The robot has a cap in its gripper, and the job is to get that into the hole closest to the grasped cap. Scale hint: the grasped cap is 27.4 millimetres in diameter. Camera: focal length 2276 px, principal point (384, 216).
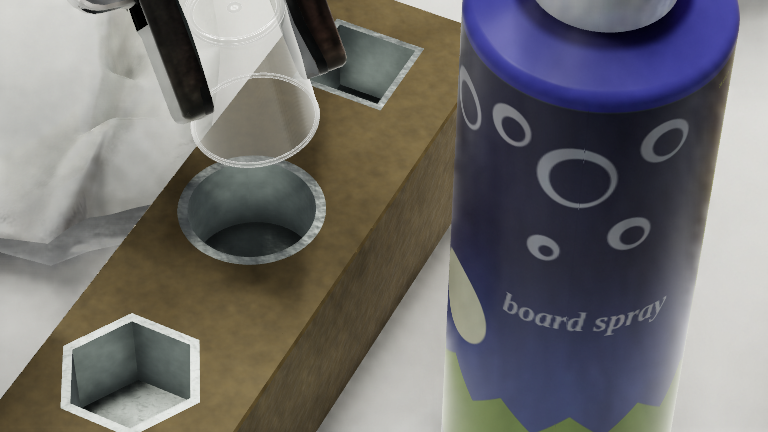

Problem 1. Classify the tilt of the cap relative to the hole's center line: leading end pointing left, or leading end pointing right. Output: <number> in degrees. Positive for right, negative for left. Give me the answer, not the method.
6
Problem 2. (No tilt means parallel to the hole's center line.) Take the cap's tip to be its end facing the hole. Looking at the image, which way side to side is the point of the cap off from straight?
Right
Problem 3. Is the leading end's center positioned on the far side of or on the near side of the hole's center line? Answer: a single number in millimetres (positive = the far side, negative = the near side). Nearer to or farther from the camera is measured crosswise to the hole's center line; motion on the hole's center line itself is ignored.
-2
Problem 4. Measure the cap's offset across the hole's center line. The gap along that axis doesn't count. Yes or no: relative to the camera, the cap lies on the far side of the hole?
No
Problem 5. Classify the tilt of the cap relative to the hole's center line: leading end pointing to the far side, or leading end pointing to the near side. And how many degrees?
0°
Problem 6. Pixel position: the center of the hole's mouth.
(251, 208)
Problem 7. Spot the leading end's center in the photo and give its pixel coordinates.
(255, 120)
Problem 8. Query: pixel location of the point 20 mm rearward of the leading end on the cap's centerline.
(242, 53)
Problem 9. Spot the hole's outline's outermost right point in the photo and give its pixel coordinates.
(315, 205)
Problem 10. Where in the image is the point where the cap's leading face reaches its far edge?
(253, 75)
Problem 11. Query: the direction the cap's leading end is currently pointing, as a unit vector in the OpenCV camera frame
[0.09, 0.67, 0.74]
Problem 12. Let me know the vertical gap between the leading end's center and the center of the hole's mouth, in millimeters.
30
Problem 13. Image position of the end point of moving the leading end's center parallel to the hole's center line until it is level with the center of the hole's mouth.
(259, 216)
